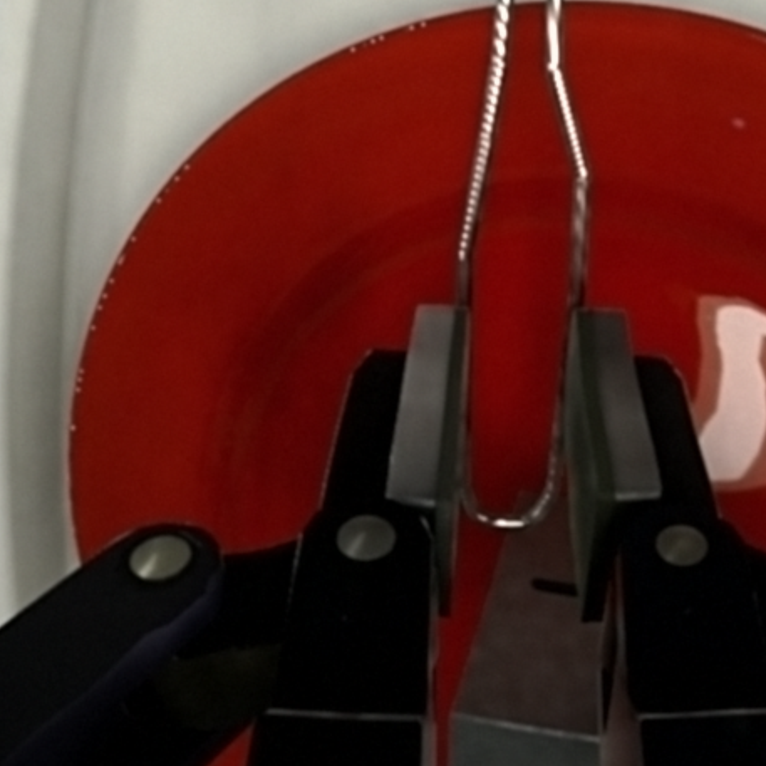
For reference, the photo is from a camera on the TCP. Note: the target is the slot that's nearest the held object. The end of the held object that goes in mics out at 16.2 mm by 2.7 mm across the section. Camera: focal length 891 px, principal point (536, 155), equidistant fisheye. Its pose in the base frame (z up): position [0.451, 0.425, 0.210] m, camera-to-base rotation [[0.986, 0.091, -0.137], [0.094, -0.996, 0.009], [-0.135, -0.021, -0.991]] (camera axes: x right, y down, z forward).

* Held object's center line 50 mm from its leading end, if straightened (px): (528, 227)

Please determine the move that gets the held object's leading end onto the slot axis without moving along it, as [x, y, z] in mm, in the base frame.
[12.2, 3.2, -11.8]

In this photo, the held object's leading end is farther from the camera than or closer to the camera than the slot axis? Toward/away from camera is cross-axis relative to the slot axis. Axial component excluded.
Closer

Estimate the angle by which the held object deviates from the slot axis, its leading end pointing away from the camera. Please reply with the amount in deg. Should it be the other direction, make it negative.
-1

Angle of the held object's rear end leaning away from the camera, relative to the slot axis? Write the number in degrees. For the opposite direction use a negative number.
+1
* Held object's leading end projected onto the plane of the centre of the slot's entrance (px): (496, 626)

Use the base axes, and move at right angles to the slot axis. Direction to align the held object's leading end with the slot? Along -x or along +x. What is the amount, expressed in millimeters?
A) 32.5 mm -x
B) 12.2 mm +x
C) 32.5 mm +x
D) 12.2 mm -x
B

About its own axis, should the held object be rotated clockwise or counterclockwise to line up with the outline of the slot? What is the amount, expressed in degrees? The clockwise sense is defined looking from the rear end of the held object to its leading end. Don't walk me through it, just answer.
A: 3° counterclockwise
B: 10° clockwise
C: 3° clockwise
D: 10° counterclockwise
B

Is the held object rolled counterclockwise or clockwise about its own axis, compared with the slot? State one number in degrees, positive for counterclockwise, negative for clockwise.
+10

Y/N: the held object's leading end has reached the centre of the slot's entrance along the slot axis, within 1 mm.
No

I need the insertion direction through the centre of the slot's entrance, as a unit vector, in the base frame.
[-0.03, -0.96, -0.29]
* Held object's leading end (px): (504, 527)
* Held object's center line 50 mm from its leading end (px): (527, 224)
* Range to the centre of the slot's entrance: 16.5 cm
